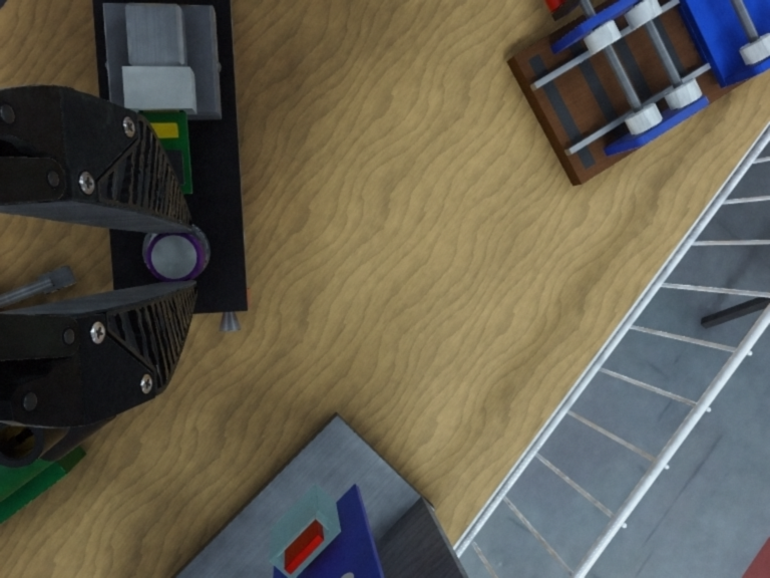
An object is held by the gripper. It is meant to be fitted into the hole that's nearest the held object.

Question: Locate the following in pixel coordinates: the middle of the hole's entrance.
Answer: [175, 250]
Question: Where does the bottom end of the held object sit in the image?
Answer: [179, 257]
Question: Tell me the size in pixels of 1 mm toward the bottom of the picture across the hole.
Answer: 2.8
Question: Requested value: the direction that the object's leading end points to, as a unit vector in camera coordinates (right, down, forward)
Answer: [-0.16, -0.05, 0.99]
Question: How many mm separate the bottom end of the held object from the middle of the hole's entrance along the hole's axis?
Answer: Can't tell exactly when looking along the axis: about 0 to 11 mm. A look from the side would help.
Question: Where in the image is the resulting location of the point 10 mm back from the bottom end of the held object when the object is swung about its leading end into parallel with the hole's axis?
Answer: [173, 257]
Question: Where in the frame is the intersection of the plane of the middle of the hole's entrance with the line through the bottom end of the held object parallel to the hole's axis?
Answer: [183, 256]
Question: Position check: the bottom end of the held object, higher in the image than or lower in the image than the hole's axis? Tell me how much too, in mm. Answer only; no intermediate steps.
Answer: 2.1 mm lower
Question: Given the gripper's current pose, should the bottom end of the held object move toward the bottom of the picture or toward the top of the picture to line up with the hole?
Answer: Up
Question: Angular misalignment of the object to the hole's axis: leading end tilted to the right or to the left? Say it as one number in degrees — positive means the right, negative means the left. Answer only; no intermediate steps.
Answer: 0
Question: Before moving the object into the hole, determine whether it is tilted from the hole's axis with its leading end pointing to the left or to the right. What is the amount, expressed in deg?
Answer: 0 degrees
